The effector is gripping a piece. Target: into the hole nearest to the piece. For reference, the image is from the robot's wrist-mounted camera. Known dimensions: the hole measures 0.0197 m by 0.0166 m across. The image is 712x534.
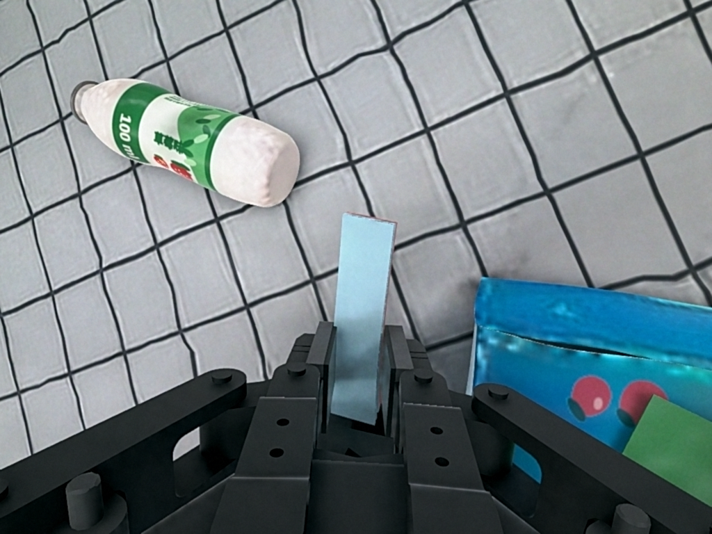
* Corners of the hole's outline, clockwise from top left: (354, 404), (402, 414), (394, 438), (342, 426)
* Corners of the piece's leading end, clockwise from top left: (342, 386), (384, 398), (374, 425), (328, 412)
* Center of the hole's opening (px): (373, 420)
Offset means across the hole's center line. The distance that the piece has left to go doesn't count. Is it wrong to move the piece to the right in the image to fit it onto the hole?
No
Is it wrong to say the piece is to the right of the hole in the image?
Yes
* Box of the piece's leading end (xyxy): [328, 386, 384, 425]
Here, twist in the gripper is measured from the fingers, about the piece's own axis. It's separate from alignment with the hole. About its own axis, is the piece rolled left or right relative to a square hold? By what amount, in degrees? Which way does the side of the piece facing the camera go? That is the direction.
Left, 16.7°
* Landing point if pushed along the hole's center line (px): (356, 413)
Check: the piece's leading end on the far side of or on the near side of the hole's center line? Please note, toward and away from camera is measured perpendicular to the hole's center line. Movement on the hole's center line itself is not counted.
Far side
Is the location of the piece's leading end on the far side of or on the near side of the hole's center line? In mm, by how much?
Far side, 3.5 mm
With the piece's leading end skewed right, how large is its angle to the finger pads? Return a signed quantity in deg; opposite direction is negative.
-0.3
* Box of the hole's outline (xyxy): [342, 404, 402, 438]
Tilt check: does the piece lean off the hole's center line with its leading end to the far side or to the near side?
Far side
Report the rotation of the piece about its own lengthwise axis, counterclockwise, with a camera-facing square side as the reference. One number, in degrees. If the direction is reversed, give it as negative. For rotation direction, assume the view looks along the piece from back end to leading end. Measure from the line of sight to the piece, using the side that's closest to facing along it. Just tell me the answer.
-15.3
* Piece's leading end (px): (357, 405)
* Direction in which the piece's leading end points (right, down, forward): [-0.05, 0.91, 0.41]
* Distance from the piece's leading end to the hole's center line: 7.4 mm
